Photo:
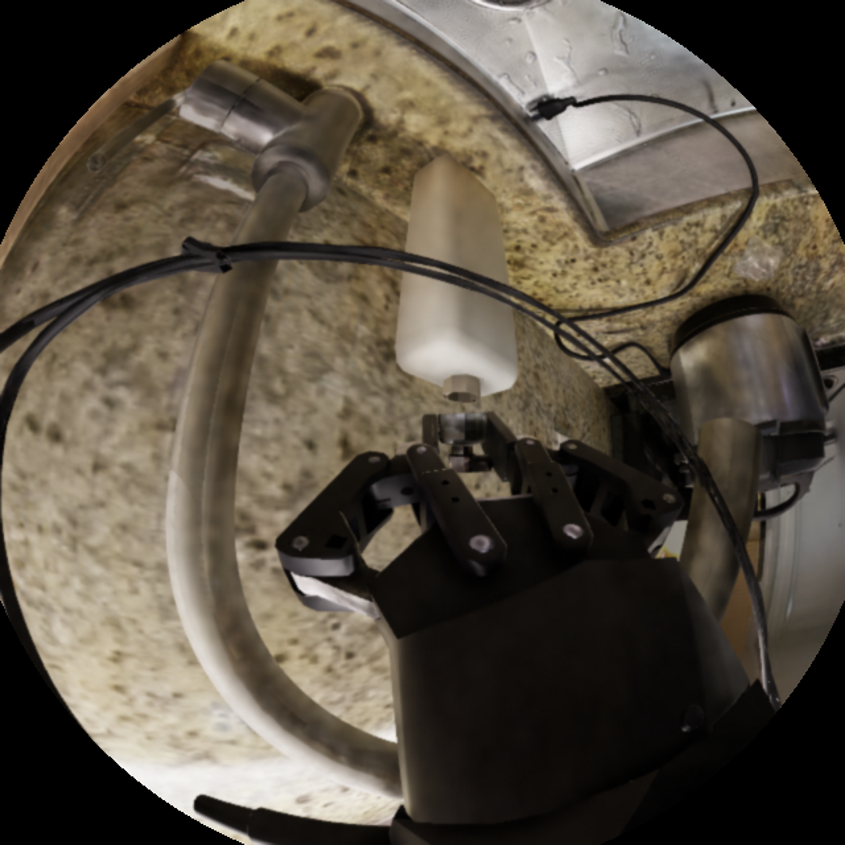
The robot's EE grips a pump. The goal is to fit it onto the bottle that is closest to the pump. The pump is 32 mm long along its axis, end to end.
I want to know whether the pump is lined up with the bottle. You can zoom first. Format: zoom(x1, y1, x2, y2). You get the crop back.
zoom(390, 360, 530, 500)
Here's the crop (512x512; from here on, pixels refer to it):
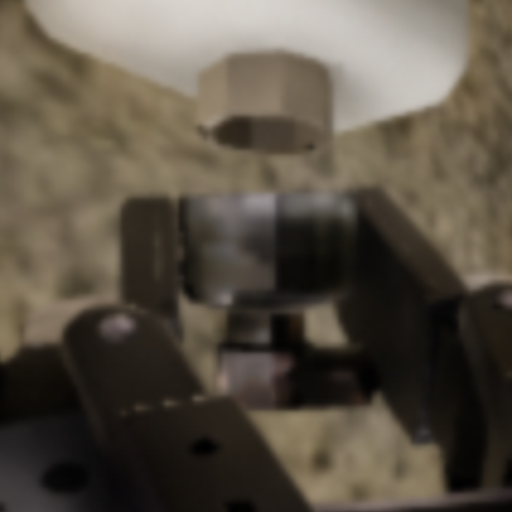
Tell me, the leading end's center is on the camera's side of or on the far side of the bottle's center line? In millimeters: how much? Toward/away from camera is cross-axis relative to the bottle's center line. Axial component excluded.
camera's side, 0.2 mm
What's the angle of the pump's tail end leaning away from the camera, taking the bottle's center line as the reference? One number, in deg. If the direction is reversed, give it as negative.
18
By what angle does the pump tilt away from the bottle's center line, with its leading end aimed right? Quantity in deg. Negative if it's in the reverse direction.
-1
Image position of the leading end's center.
(266, 189)
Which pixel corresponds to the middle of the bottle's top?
(265, 134)
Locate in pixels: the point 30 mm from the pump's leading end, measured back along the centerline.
(264, 399)
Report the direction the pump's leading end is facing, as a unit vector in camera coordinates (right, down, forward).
[0.00, -1.00, -0.06]
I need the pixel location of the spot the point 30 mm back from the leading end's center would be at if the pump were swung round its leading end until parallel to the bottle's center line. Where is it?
(260, 403)
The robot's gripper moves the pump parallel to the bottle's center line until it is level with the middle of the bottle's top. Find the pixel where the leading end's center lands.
(267, 134)
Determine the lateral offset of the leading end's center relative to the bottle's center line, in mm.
0.3 mm
